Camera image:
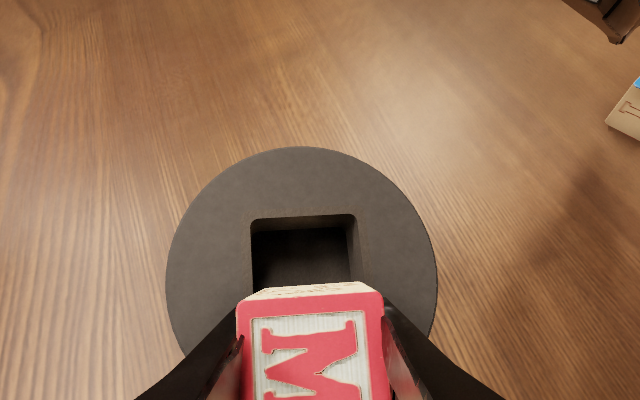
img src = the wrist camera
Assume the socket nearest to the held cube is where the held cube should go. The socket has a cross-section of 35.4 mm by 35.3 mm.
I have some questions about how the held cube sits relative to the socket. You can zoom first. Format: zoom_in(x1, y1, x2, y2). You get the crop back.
zoom_in(160, 70, 490, 400)
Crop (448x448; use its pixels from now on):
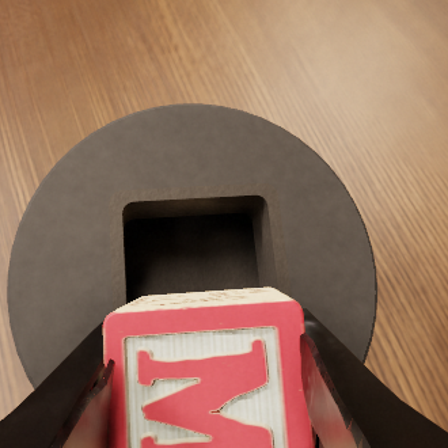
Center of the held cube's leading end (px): (211, 367)
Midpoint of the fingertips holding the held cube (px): (209, 335)
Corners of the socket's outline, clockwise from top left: (121, 202), (266, 194), (285, 343), (128, 359)
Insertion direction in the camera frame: [-0.15, 0.31, 0.94]
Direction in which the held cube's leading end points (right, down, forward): [0.00, 0.15, 0.99]
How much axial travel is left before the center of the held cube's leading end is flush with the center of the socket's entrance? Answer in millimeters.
Hard to tell from nearly end-on: roughly 0 to 13 mm. A side view would help.
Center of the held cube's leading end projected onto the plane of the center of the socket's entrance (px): (205, 365)
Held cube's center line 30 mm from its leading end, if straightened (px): (240, 374)
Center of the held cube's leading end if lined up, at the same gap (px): (208, 264)
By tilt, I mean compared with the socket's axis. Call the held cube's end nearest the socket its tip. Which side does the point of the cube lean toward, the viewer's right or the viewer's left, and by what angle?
The viewer's right, 9°
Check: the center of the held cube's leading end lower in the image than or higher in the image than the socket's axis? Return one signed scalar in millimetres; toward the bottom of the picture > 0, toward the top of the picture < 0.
21
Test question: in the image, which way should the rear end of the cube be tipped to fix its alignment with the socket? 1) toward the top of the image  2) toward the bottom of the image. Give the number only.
1
